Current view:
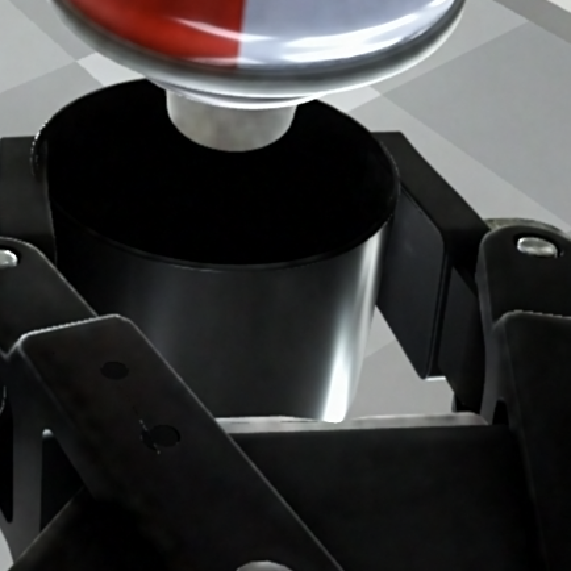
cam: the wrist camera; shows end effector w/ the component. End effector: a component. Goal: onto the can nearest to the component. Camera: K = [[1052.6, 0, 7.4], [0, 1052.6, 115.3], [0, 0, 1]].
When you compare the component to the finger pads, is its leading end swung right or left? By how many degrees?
0°

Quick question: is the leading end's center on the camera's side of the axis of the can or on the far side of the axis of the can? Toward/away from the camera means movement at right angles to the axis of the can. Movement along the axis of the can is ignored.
far side

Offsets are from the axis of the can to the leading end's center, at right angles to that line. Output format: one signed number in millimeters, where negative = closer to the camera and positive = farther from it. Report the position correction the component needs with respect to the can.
-3.9

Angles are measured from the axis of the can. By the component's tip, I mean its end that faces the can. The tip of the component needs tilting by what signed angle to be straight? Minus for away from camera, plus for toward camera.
+11°

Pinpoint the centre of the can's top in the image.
[229, 113]

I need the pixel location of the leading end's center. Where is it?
[210, 156]

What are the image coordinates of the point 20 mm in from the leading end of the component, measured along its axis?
[200, 265]

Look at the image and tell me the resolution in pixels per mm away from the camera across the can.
4.7

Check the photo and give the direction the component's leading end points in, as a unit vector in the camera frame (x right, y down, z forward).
[-0.02, -0.87, -0.50]
